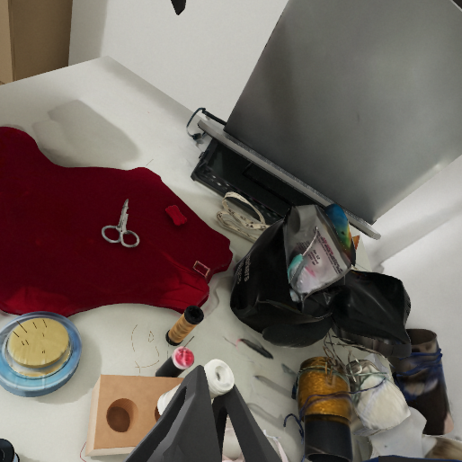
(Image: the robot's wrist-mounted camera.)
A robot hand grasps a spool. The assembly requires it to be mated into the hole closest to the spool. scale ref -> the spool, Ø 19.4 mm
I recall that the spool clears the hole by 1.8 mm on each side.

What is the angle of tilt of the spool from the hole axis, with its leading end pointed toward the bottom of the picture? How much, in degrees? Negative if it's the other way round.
6

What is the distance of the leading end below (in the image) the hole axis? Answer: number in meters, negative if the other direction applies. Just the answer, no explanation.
0.0018

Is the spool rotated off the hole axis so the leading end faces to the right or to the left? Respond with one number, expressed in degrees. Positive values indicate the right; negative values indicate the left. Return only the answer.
-10

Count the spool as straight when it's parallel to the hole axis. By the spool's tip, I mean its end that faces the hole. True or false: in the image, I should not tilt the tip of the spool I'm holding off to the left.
True

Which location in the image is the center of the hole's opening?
[168, 413]

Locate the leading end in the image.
[169, 407]

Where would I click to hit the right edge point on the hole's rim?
[182, 415]

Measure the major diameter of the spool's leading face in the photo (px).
30

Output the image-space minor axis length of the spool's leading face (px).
24

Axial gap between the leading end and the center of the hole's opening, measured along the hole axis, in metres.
0.0252 m

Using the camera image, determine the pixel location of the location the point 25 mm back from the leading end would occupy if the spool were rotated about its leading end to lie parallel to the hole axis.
[183, 397]

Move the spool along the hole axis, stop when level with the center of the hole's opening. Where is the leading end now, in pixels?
[157, 415]
